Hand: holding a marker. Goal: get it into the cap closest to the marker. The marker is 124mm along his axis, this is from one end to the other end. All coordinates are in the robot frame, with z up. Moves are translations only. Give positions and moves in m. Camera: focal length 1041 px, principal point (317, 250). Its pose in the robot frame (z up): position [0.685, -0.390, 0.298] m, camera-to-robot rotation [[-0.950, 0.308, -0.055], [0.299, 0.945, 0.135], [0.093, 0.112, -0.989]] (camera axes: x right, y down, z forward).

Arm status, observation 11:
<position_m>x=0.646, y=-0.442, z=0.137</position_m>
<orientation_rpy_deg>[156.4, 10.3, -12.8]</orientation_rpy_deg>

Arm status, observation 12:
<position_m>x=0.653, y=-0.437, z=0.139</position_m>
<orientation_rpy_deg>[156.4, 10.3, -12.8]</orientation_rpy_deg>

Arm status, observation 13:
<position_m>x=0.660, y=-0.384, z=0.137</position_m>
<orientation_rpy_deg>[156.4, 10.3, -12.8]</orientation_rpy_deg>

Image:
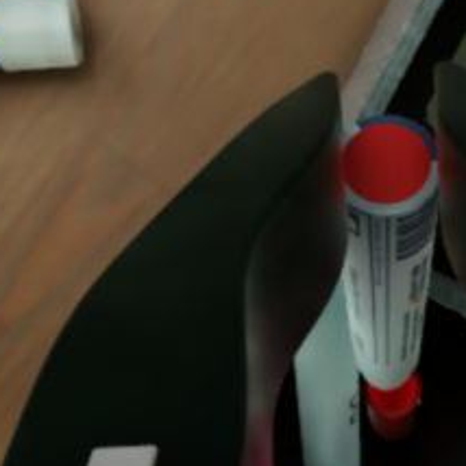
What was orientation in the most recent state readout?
[156.4, 10.3, -12.8]
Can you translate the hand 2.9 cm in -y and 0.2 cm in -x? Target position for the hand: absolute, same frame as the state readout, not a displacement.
x=0.658, y=-0.413, z=0.137
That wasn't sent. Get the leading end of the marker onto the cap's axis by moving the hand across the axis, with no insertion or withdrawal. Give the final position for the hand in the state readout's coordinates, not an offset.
x=0.659, y=-0.383, z=0.137
